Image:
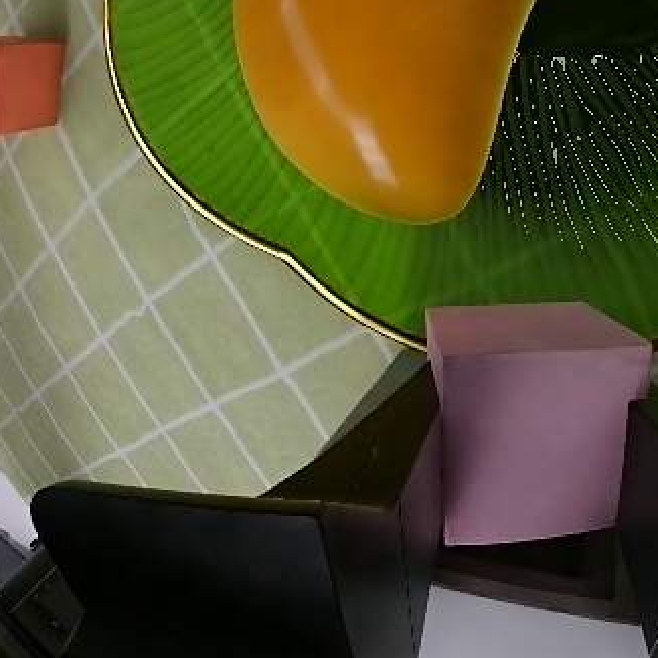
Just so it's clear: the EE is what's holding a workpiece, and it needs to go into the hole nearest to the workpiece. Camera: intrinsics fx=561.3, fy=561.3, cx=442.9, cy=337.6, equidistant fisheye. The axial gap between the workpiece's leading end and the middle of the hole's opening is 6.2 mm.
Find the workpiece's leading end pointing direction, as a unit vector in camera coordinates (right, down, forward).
[0.03, 0.96, 0.26]
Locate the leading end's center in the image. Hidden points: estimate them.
(521, 490)
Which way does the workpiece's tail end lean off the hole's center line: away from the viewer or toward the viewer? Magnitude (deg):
8.2 deg away
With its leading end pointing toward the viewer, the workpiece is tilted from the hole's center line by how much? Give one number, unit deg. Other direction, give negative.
+8.2
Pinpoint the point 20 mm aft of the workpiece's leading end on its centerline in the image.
(524, 396)
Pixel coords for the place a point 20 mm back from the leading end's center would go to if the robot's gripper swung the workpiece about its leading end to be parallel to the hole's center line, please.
(536, 404)
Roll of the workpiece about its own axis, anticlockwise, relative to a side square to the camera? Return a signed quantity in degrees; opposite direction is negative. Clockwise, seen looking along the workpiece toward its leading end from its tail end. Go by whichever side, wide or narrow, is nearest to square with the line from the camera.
+12.7
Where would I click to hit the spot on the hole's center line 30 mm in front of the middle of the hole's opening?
(538, 377)
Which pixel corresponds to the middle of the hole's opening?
(517, 503)
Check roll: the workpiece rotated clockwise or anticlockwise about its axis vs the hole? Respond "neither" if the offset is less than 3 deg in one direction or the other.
anticlockwise
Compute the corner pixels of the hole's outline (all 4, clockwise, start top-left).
(457, 441), (601, 468), (593, 581), (410, 543)
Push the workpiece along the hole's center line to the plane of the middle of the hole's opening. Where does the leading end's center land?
(516, 513)
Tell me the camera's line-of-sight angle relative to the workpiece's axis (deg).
59.3
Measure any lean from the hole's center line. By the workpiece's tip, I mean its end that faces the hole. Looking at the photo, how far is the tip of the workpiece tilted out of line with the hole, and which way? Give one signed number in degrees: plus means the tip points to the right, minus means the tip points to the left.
7.1°
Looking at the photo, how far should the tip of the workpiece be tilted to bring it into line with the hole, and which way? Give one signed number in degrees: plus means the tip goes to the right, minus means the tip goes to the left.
-7.1°
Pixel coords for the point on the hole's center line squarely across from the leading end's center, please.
(521, 480)
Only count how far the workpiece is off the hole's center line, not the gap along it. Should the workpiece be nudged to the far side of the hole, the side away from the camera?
Yes
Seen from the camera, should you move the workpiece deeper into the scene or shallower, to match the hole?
Deeper
